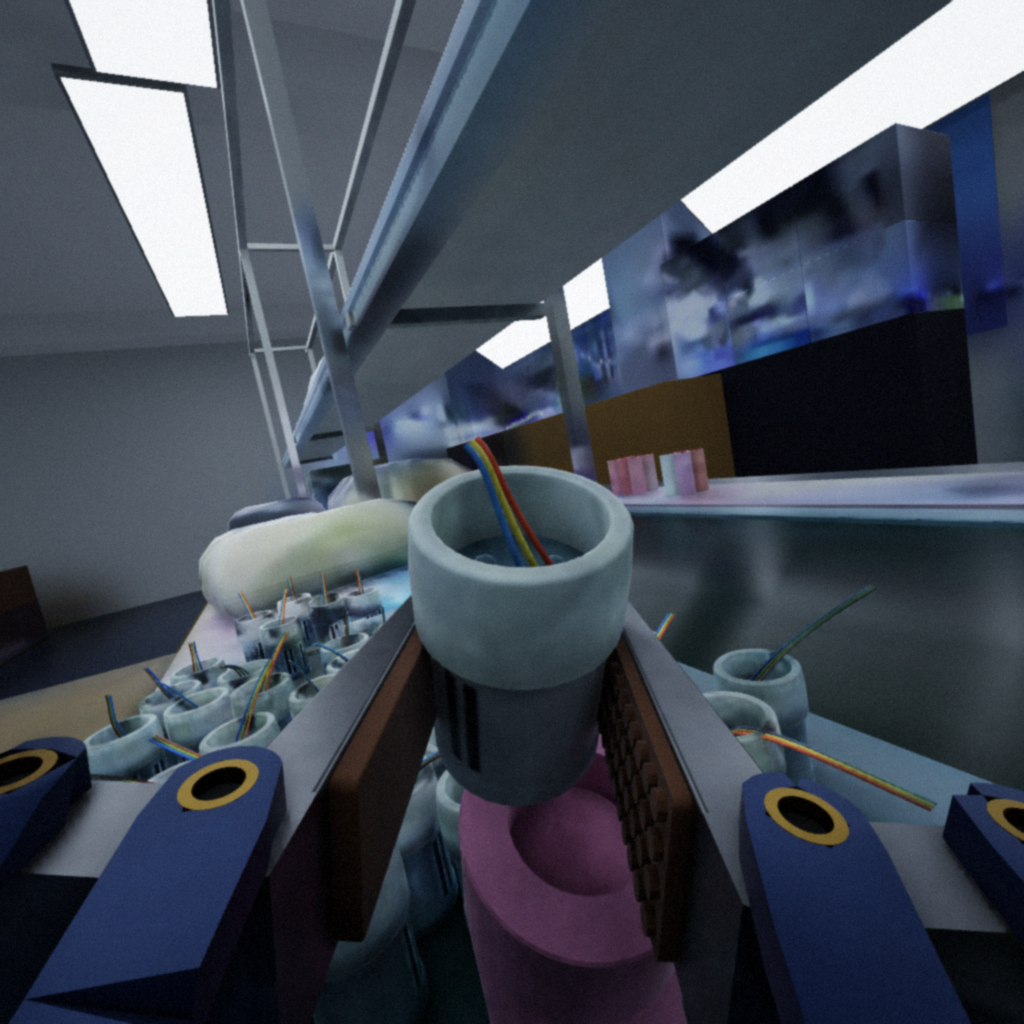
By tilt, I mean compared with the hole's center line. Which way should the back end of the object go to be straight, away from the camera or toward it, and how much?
Away from the camera, 3.5 degrees.
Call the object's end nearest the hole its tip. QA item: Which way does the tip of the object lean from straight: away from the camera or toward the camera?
The tip leans 3.5° away from the camera.
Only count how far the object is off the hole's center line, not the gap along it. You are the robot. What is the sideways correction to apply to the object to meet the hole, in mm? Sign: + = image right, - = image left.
+15.1 mm
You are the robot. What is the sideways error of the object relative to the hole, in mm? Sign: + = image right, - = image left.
-15.1 mm
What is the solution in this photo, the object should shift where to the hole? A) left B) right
B
